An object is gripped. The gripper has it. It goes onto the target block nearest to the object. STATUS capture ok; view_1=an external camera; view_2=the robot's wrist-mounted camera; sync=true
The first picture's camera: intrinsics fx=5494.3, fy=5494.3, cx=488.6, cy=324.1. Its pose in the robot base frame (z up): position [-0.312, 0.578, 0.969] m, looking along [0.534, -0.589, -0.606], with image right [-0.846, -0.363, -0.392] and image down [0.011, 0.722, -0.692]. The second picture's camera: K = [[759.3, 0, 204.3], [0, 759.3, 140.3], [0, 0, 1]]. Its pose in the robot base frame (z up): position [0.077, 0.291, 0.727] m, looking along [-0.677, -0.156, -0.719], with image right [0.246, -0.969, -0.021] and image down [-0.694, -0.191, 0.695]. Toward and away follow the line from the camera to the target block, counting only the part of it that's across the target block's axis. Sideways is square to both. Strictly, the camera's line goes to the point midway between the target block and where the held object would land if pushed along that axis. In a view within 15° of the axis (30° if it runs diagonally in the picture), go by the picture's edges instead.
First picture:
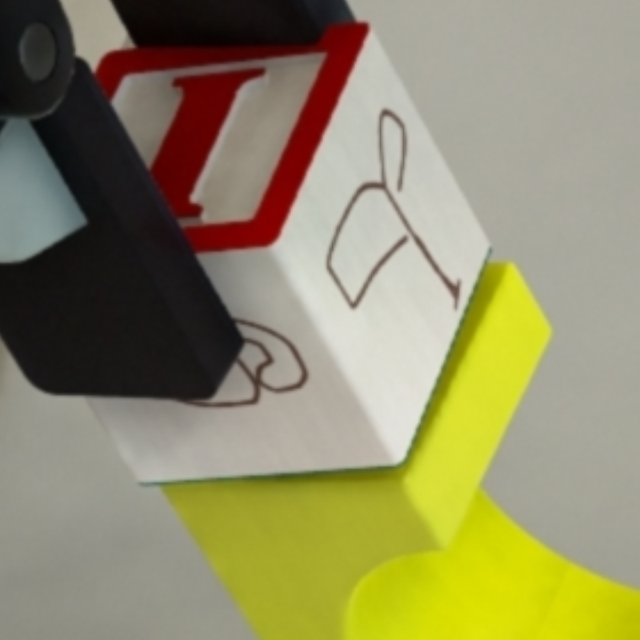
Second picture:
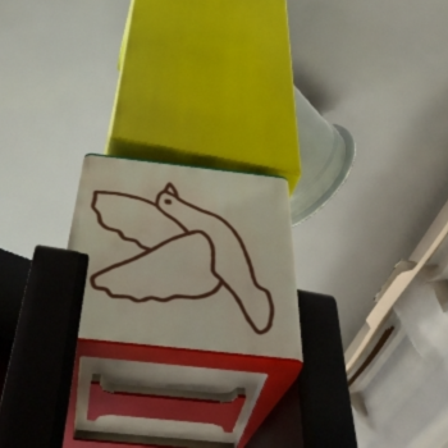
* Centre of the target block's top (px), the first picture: (333, 369)
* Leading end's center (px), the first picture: (315, 365)
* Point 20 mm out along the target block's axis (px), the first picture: (247, 224)
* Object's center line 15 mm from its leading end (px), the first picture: (251, 255)
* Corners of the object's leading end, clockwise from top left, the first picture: (232, 267), (495, 243), (404, 468), (134, 487)
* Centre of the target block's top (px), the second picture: (186, 219)
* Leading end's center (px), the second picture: (174, 229)
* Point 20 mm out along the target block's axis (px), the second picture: (180, 328)
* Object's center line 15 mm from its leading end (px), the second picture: (170, 311)
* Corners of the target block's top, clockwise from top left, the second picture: (110, 137), (304, 175), (248, 285), (82, 258)
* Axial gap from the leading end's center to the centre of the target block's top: 2.5 mm
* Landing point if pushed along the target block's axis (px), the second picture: (175, 217)
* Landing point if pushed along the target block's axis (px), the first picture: (326, 382)

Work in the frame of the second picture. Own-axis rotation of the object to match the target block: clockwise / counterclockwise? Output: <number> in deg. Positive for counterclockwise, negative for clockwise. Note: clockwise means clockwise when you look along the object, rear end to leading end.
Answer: -5

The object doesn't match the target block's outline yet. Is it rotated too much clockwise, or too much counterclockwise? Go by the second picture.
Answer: It's rotated too much counterclockwise.

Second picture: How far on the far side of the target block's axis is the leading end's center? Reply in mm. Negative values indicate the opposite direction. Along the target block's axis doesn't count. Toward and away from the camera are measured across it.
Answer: -0.4

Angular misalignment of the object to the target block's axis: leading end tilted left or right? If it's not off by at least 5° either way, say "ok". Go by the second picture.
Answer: ok

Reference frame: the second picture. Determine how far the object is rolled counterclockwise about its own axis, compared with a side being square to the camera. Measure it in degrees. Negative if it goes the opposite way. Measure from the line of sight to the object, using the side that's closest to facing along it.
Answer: -5

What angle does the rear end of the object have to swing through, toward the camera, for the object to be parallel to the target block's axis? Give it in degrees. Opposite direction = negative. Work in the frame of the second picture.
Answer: 0

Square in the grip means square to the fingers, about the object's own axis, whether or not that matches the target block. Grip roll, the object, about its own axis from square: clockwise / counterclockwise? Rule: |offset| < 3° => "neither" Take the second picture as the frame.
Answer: Counterclockwise
